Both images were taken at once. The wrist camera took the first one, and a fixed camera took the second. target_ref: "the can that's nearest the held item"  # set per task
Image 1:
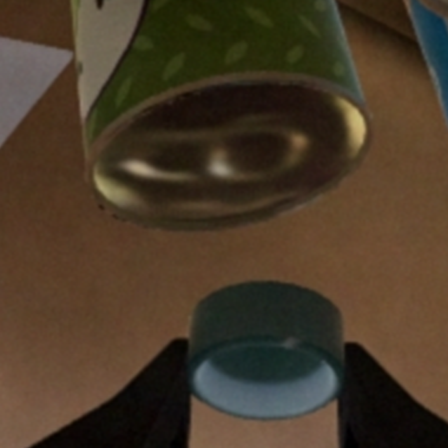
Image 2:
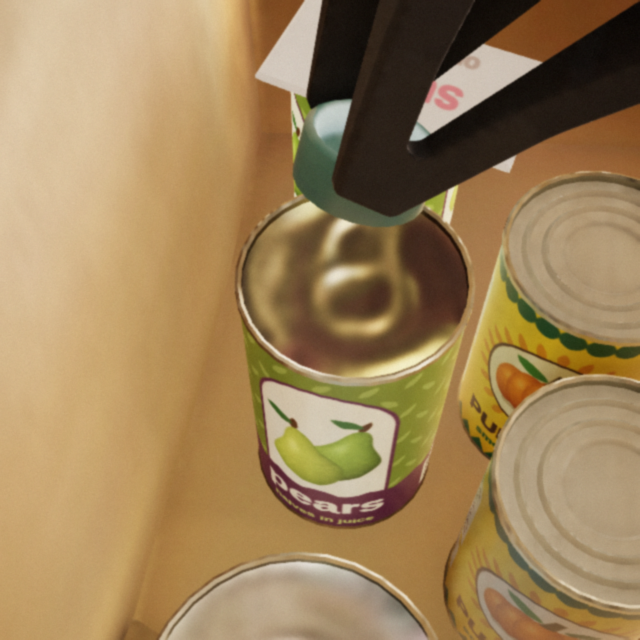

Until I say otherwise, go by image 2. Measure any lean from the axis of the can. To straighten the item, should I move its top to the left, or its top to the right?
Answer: Top to the left

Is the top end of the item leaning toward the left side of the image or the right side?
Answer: Right side

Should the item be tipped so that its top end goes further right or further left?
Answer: left

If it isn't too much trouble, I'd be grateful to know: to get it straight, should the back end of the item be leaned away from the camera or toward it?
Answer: Toward
